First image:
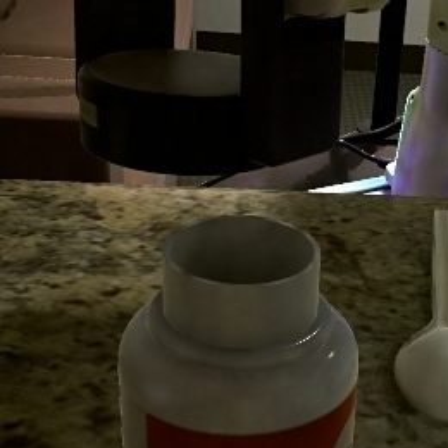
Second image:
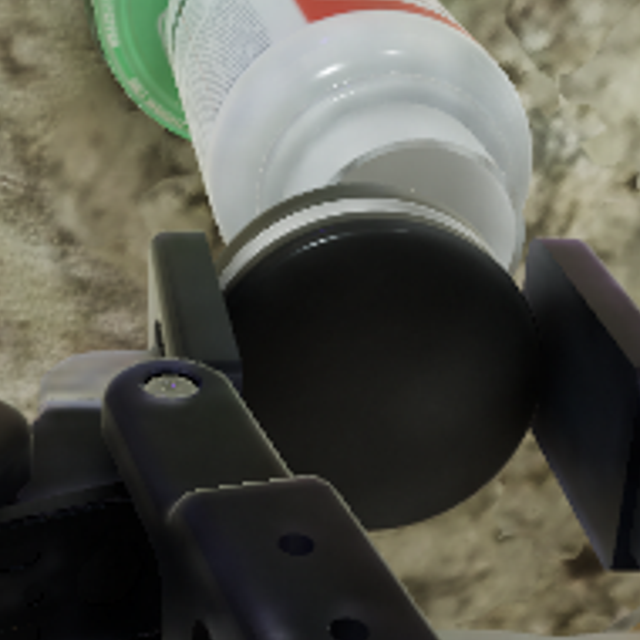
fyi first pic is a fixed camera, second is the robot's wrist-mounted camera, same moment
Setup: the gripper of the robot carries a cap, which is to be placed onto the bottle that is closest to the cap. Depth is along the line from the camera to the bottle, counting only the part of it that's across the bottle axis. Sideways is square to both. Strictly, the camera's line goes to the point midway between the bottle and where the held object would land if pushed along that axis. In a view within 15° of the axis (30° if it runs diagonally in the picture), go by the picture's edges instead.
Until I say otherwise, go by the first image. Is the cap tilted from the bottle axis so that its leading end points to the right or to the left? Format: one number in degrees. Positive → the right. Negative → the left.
-1

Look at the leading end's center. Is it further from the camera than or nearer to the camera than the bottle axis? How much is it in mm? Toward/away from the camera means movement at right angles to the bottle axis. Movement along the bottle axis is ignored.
7 mm further

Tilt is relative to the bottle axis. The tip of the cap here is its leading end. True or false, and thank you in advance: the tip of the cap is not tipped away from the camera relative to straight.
True

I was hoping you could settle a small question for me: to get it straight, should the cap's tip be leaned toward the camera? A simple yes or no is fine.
No

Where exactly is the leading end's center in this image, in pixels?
[188, 144]

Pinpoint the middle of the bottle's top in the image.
[242, 248]

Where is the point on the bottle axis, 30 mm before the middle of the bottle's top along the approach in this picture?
[244, 106]

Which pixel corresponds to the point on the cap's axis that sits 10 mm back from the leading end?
[188, 93]

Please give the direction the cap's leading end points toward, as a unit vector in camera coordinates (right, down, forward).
[-0.10, 0.89, 0.44]

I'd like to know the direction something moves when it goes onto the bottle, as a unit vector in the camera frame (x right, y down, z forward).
[-0.11, 0.85, 0.52]

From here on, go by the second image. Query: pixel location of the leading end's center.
[352, 331]

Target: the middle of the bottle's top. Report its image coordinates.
[412, 245]

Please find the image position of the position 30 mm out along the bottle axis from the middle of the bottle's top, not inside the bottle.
[478, 360]

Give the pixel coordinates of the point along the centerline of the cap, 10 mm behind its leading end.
[366, 369]

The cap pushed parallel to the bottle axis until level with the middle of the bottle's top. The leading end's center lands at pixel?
[321, 259]

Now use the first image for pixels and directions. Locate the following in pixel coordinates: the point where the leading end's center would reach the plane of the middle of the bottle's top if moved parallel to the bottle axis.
[189, 232]

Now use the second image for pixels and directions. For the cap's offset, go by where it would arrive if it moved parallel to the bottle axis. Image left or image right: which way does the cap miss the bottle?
Image left

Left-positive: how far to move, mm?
-12 mm
